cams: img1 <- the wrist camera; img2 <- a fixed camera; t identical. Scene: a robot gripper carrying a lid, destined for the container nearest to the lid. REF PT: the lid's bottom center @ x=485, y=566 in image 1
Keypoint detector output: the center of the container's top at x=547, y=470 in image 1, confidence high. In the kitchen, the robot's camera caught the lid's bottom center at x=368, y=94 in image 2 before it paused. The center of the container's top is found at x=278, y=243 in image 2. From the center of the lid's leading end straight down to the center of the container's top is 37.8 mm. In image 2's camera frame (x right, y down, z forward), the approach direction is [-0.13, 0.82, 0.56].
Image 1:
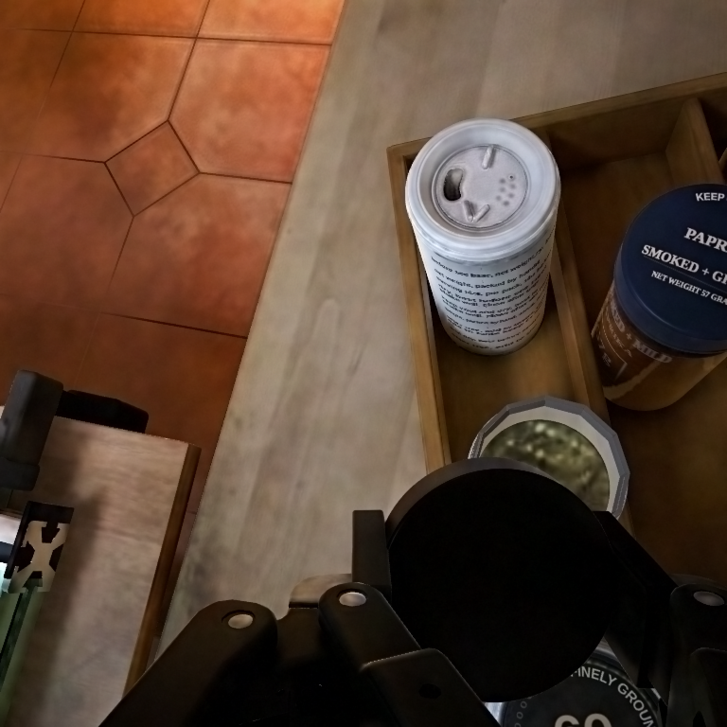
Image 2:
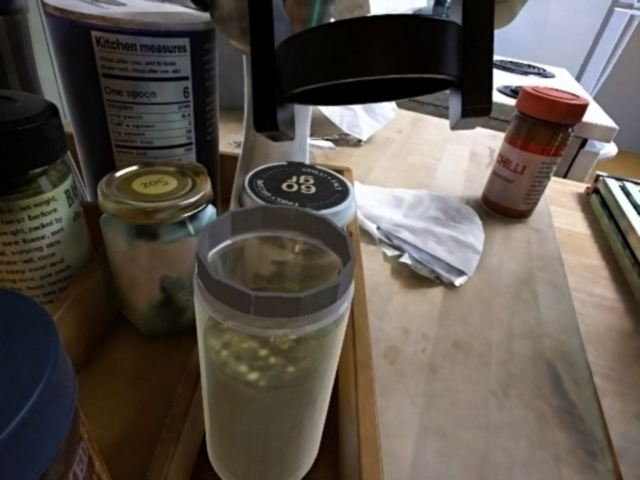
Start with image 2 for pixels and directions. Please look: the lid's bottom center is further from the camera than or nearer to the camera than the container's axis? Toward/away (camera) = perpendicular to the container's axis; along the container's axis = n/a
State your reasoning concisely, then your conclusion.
Bottom at x=368, y=94, container at x=278, y=243
Gap along the axis ≈ 37.8 mm
Pushed straight on, it lands at x=346, y=210
Its miss has a component of 42.3 px further from the camera
Scale that way ≈ 1.73 px/mm
Offset = 42.3 / 1.73 = 24.5 mm
=> Further
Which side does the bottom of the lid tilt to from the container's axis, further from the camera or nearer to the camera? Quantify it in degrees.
Nearer, 22°
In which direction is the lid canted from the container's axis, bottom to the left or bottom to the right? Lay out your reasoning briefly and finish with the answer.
Bottom at x=368, y=94
10 mm back along its center line: x=367, y=55
If it were straight, that would be at x=376, y=55
The difference has a component of 7.6 px to the left
At about 3.69 px/mm, that's 7.6 / 3.69 = 2.1 mm
Its rear end leans asin(2.1 / 10) = 12° that way, so its bottom points to the right
=> Right
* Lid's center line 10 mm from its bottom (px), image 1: x=496, y=583
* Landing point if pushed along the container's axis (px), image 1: x=490, y=564
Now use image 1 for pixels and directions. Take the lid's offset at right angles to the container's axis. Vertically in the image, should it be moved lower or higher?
Higher
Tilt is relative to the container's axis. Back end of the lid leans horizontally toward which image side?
Right
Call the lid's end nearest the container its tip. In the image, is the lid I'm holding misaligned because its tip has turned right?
No
